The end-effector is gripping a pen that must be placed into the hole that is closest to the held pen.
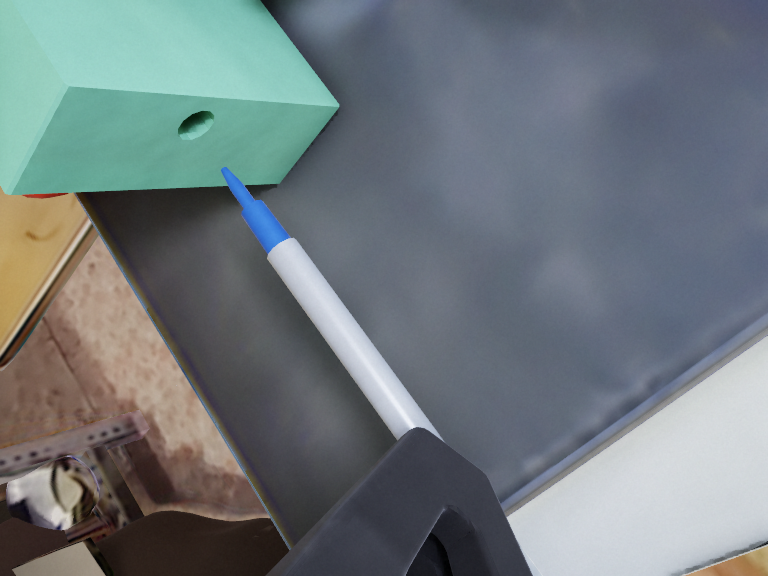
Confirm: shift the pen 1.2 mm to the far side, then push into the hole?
Yes. It's already straight, so go ahead.
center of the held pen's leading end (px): (223, 169)
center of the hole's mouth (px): (196, 125)
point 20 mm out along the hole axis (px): (255, 211)
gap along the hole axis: 10.7 mm
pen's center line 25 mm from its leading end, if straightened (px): (301, 283)
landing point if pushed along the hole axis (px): (192, 123)
